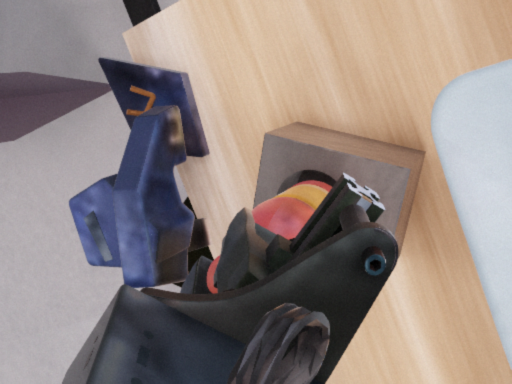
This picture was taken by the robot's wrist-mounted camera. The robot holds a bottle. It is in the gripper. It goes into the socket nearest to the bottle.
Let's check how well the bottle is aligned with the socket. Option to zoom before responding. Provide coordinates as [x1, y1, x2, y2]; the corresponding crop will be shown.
[250, 140, 420, 310]
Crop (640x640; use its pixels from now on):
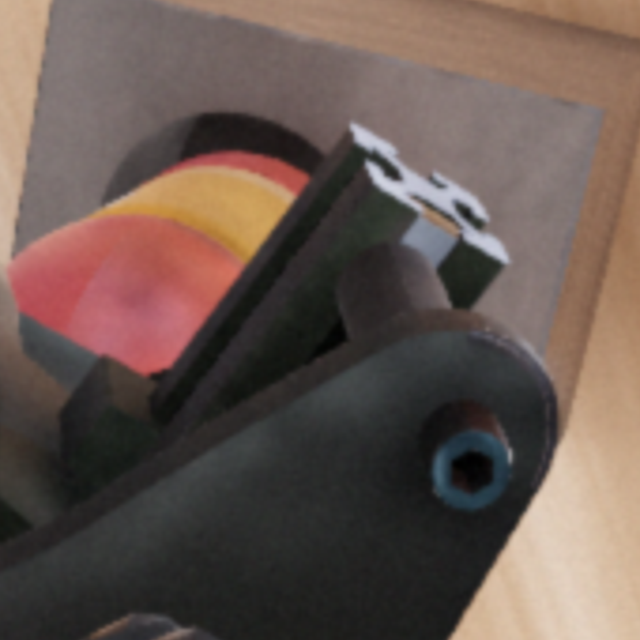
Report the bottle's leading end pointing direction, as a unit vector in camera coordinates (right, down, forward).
[0.31, -0.15, 0.94]
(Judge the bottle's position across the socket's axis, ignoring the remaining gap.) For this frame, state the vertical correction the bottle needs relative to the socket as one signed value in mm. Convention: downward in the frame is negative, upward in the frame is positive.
+2.2 mm
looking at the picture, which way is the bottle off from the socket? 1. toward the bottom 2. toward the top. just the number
1
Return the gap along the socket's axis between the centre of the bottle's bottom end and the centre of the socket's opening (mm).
3.4 mm
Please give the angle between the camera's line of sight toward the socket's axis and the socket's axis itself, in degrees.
24°
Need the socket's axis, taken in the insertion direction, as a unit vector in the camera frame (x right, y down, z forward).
[0.41, -0.23, 0.88]
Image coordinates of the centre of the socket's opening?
(230, 254)
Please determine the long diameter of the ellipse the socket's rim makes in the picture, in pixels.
291 px
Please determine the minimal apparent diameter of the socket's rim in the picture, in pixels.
263 px
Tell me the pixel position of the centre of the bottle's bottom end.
(239, 280)
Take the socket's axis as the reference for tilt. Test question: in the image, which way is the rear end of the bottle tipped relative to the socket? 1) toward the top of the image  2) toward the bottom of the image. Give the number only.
1
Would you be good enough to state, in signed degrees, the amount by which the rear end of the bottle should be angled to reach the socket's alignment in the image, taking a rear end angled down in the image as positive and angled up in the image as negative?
+5°
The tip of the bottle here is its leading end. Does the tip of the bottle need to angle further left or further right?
Further right
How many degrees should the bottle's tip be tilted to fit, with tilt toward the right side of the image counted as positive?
6°
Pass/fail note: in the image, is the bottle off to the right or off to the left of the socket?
Off to the right
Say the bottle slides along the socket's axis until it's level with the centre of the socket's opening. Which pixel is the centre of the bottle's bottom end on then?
(247, 273)
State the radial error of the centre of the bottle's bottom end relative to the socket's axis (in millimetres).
3.2 mm
